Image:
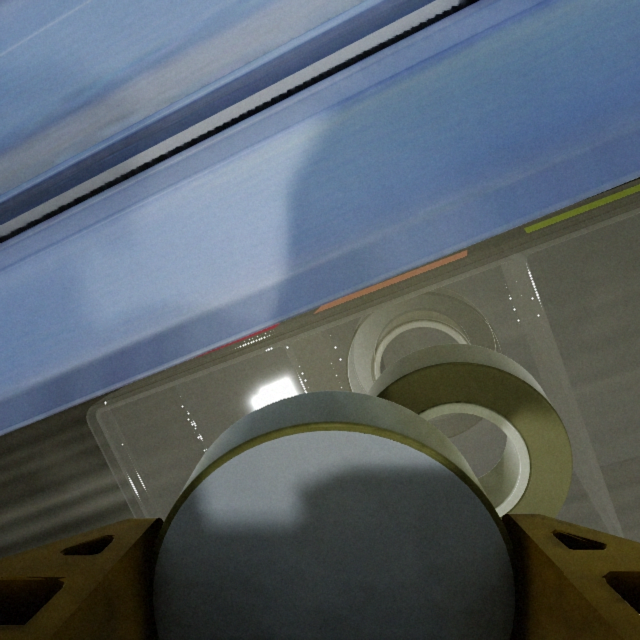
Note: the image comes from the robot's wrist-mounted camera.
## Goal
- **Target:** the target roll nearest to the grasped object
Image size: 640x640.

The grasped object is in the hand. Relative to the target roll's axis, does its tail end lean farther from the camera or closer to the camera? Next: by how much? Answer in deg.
Closer, 5°
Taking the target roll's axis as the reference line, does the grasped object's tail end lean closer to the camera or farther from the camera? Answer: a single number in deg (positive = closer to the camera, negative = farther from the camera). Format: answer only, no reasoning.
5
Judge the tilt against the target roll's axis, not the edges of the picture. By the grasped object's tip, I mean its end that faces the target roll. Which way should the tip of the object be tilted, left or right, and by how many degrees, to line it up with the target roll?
Right, 8 degrees
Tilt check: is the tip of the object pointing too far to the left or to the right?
left
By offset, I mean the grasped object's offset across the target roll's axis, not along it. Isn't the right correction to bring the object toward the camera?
No
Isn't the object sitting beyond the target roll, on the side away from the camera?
No
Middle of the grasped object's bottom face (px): (332, 539)
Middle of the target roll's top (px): (458, 467)
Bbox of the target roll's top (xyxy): [350, 363, 573, 562]
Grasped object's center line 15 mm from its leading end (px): (332, 590)
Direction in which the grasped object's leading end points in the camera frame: [0.02, -0.14, 0.99]
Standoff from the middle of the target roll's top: 46 mm
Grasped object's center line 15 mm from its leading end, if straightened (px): (319, 597)
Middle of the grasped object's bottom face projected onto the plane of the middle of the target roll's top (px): (357, 431)
